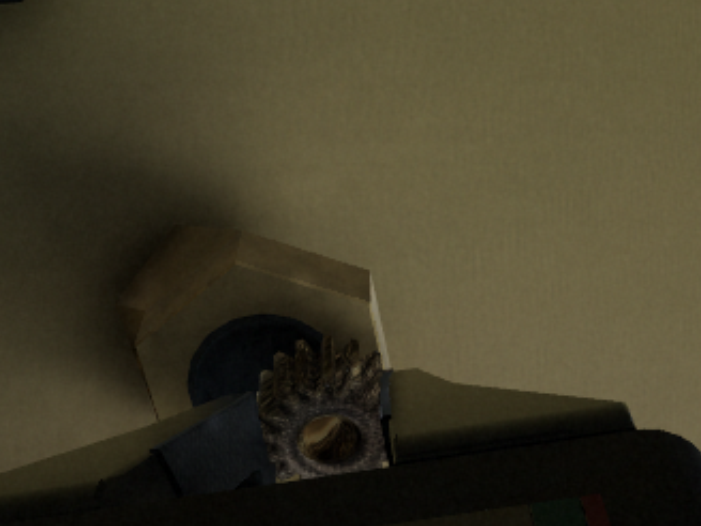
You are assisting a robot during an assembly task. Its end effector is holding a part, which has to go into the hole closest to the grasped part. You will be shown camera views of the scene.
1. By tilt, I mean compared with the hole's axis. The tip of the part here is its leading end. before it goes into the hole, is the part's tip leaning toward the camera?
yes
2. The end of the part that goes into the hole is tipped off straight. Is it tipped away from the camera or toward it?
toward
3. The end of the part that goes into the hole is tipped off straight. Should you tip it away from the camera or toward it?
away
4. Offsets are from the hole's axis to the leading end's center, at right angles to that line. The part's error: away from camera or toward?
Toward the camera.
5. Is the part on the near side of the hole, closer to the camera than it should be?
Yes
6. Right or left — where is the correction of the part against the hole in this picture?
Left
